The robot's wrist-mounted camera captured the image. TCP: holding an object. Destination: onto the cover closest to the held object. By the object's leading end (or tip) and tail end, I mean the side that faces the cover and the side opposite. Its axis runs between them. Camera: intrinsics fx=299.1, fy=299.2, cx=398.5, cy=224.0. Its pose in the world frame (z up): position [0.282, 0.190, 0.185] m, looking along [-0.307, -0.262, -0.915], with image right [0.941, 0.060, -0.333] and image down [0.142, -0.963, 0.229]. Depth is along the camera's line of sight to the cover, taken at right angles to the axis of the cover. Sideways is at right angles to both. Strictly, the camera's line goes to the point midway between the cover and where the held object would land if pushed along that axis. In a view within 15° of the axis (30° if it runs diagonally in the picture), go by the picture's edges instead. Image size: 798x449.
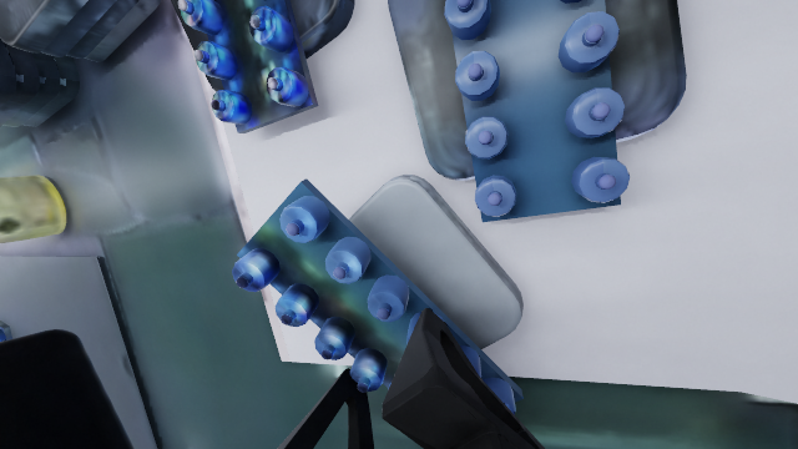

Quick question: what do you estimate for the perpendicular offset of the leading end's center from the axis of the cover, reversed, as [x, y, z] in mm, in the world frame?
[0.0, 4.8, 0.0]
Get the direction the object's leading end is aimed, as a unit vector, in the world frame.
[-0.16, 0.15, -0.98]
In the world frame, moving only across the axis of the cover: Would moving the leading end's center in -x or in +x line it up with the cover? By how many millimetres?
0.0 mm
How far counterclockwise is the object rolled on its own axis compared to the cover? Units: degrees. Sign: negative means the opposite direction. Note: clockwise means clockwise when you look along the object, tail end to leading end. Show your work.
Across its leading end, its midline runs from [272, 216] to [478, 408]
Matched to the cover, that would run from [271, 217] to [479, 407]
So it's rolled about 1° clockwise
Answer: -1
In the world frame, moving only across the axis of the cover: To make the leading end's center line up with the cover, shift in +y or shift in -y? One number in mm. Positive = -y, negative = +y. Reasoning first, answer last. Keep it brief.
Move right ≈ -2.3 mm, along [0.88, -0.48, 0.00]
Move away from the camera ≈ -4.2 mm, along [-0.48, -0.88, 0.00]
y: -2.3 × -0.48 + -4.2 × -0.88 = 4.8 mm
Answer: -4.8
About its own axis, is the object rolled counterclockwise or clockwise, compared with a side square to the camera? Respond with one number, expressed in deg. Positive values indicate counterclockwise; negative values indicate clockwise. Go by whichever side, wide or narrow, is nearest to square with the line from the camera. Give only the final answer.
-30
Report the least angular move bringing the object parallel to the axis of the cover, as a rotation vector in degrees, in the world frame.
[-9, -9, 0]
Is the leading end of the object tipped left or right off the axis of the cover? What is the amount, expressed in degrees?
12 deg left
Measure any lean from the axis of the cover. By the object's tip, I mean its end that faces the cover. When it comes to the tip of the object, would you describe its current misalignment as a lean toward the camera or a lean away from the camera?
Toward
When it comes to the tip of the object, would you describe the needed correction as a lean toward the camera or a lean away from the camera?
Away
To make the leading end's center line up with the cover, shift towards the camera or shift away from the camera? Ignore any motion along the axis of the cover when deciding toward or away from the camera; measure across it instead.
Towards
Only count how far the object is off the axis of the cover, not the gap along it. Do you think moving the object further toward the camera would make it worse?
No
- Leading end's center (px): [383, 320]
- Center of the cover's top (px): [398, 293]
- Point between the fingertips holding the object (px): [392, 346]
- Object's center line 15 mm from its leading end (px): [377, 339]
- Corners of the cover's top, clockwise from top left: [293, 272], [403, 164], [536, 321], [394, 397]
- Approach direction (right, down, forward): [0.33, -0.23, 0.91]
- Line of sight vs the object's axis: 43 deg
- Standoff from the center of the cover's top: 24.5 mm
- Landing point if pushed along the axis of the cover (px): [398, 300]
